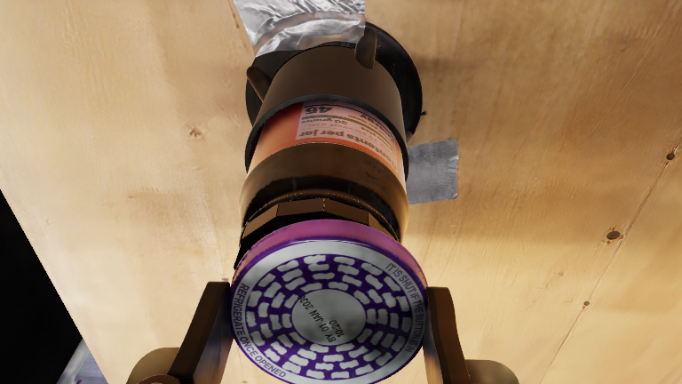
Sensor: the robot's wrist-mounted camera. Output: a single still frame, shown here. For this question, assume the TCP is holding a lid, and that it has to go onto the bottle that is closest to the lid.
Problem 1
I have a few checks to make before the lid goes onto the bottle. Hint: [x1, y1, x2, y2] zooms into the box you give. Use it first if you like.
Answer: [120, 54, 450, 384]
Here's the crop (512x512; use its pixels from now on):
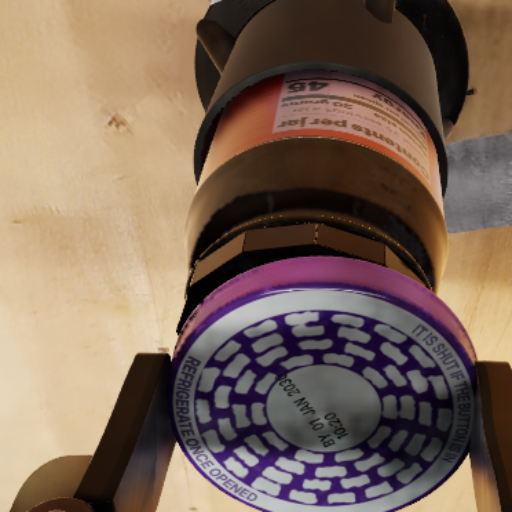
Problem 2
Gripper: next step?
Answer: Tilt the lid's tail end 11 degrees away from the camera, pivoting on its leading end. Shift the lid 5.2 mm left. Then guide it straight on.
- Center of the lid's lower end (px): (325, 387)
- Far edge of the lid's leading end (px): (315, 494)
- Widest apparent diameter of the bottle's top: 257 px
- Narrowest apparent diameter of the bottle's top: 175 px
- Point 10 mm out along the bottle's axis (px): (302, 376)
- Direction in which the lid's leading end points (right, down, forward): [0.02, -0.45, 0.89]
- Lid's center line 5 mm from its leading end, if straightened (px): (324, 406)
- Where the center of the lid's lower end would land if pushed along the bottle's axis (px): (327, 342)
